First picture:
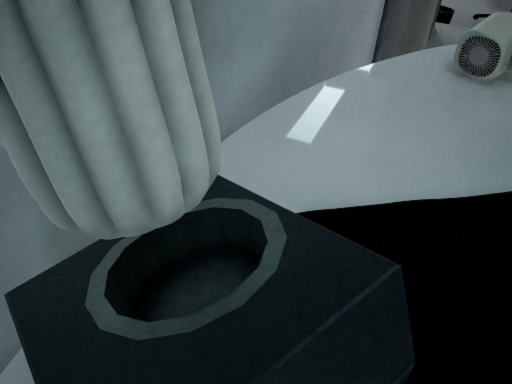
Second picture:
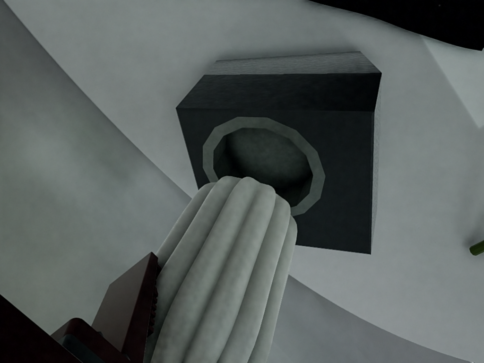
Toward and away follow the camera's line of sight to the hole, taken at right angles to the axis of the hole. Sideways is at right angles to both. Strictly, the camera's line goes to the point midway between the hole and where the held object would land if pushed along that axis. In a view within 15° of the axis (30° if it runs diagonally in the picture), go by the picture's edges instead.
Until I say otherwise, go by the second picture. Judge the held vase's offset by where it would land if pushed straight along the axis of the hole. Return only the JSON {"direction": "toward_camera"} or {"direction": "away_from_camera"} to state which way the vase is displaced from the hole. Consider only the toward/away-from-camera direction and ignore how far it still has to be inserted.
{"direction": "away_from_camera"}
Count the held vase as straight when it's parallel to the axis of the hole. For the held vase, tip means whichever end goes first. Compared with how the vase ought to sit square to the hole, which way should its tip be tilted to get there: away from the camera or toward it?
Toward it
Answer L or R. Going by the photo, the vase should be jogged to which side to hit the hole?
L
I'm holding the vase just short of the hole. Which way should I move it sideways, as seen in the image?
Left.
